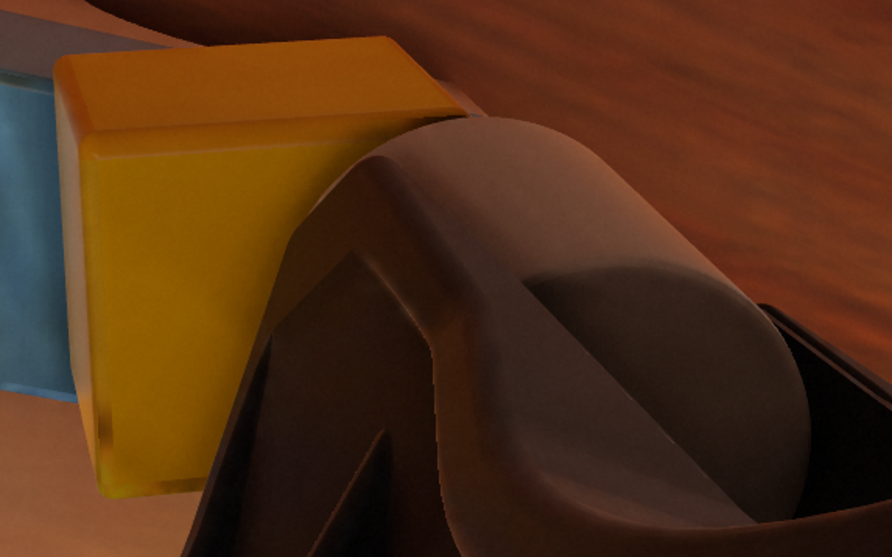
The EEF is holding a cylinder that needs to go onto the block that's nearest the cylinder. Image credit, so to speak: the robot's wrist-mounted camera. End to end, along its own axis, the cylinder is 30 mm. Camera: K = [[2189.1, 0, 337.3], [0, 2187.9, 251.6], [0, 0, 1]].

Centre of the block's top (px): (286, 312)
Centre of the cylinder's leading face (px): (464, 299)
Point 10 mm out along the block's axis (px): (309, 357)
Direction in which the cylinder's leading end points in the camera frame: [-0.22, -0.35, 0.91]
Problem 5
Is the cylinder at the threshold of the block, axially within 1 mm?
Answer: No
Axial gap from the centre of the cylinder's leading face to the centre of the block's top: 4 mm
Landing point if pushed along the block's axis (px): (451, 281)
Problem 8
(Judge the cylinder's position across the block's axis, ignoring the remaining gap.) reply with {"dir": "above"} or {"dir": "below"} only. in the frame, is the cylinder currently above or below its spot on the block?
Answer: {"dir": "above"}
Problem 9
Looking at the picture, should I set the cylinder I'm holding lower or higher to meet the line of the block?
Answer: lower
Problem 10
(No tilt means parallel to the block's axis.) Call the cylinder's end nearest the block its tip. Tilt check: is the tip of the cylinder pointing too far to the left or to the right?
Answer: left
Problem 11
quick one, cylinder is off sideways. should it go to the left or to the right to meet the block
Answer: to the left
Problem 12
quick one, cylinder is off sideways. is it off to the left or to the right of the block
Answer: to the right
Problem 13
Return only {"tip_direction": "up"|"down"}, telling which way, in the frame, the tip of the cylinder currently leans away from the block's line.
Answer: {"tip_direction": "up"}
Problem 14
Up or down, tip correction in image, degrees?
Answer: Down 3°
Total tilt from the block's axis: 3°
